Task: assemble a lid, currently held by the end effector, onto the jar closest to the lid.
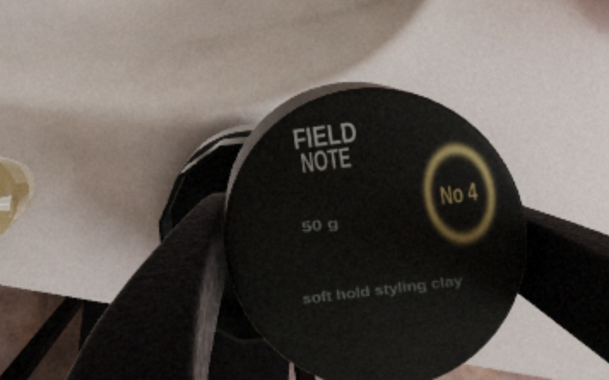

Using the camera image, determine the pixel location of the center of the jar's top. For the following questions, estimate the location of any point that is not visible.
(255, 240)
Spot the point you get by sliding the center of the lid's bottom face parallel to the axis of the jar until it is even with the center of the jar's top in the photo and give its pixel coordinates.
(339, 190)
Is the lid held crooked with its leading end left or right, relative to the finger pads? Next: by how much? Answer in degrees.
0°
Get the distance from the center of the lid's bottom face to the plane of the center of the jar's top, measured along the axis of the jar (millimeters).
21.3 mm
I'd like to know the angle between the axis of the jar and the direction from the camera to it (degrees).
19°
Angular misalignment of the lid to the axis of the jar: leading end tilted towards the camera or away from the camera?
towards
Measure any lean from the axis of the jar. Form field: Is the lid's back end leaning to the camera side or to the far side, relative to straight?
The back end leans 4° to the far side.
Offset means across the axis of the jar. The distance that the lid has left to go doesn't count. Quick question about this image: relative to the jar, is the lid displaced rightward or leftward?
It's displaced rightward.
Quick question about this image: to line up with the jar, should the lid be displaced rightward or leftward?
It should be displaced leftward.
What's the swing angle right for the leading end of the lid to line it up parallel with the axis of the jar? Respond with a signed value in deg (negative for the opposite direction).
1
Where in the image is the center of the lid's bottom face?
(353, 209)
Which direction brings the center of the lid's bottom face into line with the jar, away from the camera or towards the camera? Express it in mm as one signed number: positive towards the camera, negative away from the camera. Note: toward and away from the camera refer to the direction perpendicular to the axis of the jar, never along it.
-7.4
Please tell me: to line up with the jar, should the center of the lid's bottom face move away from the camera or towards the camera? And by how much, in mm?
away, 7.4 mm
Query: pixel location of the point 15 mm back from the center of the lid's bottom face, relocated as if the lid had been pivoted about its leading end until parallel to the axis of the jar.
(367, 227)
